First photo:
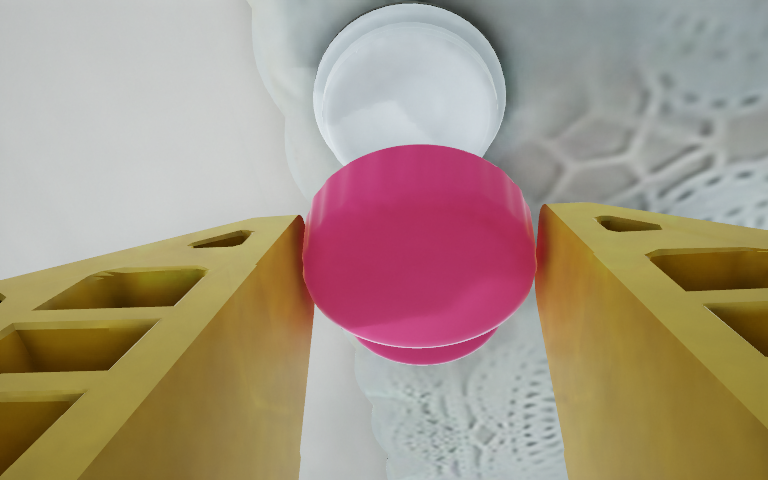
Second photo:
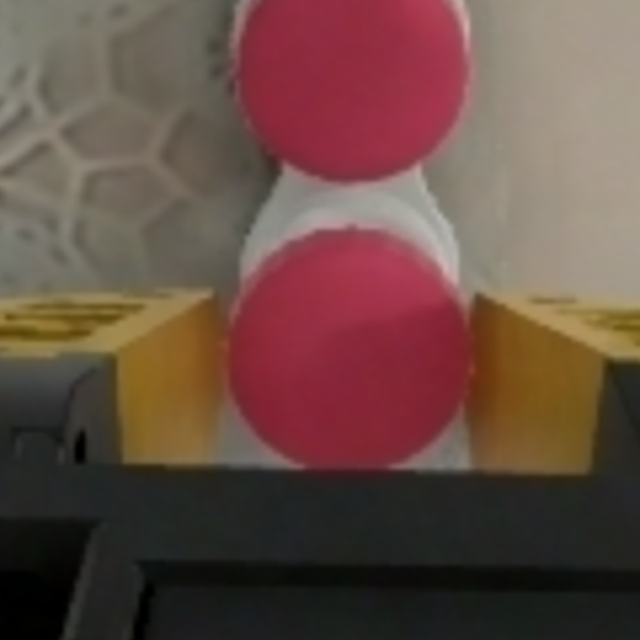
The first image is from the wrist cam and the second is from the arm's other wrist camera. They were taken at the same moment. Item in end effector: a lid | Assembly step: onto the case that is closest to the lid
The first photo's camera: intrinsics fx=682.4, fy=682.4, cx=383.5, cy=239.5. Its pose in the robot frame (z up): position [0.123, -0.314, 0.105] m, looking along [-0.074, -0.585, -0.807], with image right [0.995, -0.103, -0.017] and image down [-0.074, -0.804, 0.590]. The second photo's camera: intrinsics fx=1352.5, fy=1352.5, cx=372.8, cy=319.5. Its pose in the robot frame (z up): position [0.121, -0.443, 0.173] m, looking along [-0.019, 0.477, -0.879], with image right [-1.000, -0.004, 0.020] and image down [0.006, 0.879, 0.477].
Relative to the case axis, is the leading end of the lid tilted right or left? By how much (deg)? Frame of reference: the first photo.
0°
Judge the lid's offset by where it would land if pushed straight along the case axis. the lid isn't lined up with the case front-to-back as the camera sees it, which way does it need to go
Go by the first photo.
forward, toward the camera
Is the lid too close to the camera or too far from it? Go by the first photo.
Too far
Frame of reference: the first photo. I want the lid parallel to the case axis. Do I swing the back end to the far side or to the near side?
Near side
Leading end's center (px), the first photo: x=417, y=233
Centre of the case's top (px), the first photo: x=409, y=120
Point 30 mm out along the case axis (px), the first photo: x=412, y=238
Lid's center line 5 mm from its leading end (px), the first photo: x=418, y=261
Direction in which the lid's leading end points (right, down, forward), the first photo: [0.01, -0.70, 0.71]
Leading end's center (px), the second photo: x=348, y=341
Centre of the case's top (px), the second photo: x=350, y=292
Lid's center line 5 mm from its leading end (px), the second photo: x=349, y=356
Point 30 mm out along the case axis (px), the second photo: x=352, y=413
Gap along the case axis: 22 mm
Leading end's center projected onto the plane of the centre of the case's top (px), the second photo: x=347, y=259
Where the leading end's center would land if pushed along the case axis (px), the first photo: x=414, y=149
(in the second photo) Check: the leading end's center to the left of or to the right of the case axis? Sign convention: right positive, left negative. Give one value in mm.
0
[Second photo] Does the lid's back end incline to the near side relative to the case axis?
Yes
